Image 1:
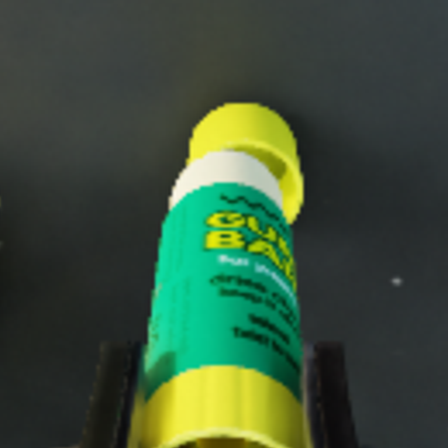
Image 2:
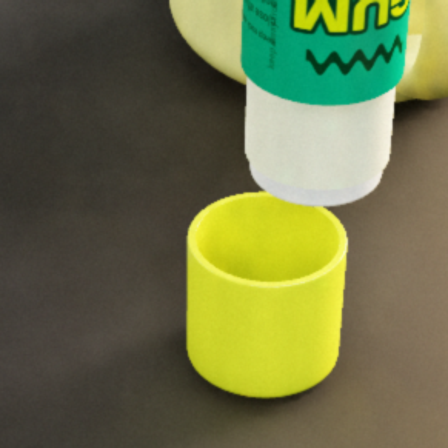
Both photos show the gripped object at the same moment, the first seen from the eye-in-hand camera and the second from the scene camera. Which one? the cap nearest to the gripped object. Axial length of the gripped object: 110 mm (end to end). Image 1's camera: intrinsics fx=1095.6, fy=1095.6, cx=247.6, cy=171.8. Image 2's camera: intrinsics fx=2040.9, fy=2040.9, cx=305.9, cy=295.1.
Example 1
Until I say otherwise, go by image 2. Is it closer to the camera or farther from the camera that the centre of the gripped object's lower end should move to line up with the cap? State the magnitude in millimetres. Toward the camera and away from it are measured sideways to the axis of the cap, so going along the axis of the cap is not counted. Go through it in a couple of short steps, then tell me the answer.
Image 2: leading end at (315, 171), cap at (267, 237)
Image 1: leading end at (227, 194), cap at (244, 193)
Let g be the gap along the axis, d the offset away from image 2's camera, and s the offset to the right in image 2
s ≈ 8.5 mm
In image 2 it looks 12.8 mm out along the axis: 0.81 g + 0.59 d - 0.01 s = 12.8
In image 1 it looks -4.4 mm across the axis (right is positive): -0.91 d - 0.41 s = -4.4
Solving: g = 15.2 mm, d = 1.0 mm
Answer: Closer, 1.0 mm
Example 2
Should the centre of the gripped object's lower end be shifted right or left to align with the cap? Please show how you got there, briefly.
Leading end at (315, 171), cap at (267, 237)
Gap along the axis ≈ 15.3 mm
Pushed straight in, it lands at (311, 236)
Its miss has a component of 44.2 px right
Scale that way ≈ 5.21 px/mm
Offset = 44.2 / 5.21 = 8.5 mm
Answer: Left
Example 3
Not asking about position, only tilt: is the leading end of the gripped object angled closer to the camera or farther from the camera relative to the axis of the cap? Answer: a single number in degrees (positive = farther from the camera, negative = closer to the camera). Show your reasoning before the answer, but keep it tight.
If it were straight, the gripped object would be seen about 56° from end-on
It's seen about 56° from end-on
Its back end leans 56 - 56 = 0°
Answer: 0
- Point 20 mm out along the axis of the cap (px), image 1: (246, 229)
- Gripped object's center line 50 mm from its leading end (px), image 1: (225, 301)
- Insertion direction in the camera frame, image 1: [-0.02, -0.42, 0.91]
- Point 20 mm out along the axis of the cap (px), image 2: (271, 150)
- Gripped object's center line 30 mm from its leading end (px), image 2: (324, 31)
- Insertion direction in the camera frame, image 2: [-0.05, 0.79, 0.61]
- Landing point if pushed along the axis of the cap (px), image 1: (226, 169)
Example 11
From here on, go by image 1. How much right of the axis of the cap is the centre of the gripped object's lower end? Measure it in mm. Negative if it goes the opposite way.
-4.5
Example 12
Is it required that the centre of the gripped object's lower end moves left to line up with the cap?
No
